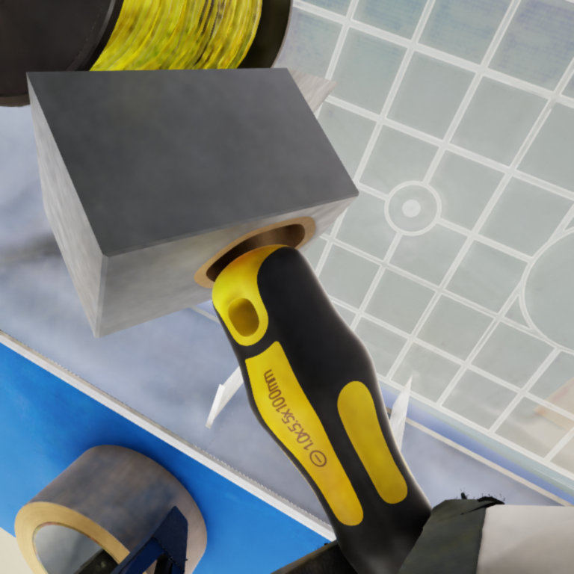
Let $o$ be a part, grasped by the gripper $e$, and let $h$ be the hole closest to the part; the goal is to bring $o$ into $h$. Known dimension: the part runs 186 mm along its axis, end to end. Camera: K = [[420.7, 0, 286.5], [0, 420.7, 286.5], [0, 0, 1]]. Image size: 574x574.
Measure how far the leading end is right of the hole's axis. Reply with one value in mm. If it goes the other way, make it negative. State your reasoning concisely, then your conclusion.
Leading end at [247, 256], hole at [257, 255]
Gap along the axis ≈ 0.8 mm
Pushed straight in, it lands at [246, 253]
Its miss has a component of 9.1 px left
Scale that way ≈ 4.25 px/mm
Offset = 9.1 / 4.25 = 2.1 mm
So: -2.1
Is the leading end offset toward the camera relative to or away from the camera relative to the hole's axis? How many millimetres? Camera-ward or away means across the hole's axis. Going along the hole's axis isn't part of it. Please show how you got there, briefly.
Leading end at [247, 256], hole at [257, 255]
Gap along the axis ≈ 0.8 mm
Pushed straight in, it lands at [246, 253]
Its miss has a component of 6.1 px toward the camera
Scale that way ≈ 1.29 px/mm
Offset = 6.1 / 1.29 = 4.7 mm
So: 4.7 mm toward
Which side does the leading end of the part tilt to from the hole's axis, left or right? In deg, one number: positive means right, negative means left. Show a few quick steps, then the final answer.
Leading end at [247, 256]
50 mm back along its center line: [353, 463]
If it were straight, that would be at [351, 464]
The difference has a component of 1.5 px right
At about 4.85 px/mm, that's 1.5 / 4.85 = 0.3 mm
Its rear end leans asin(0.3 / 50) = 0° that way
So: 0
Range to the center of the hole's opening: 10.2 cm
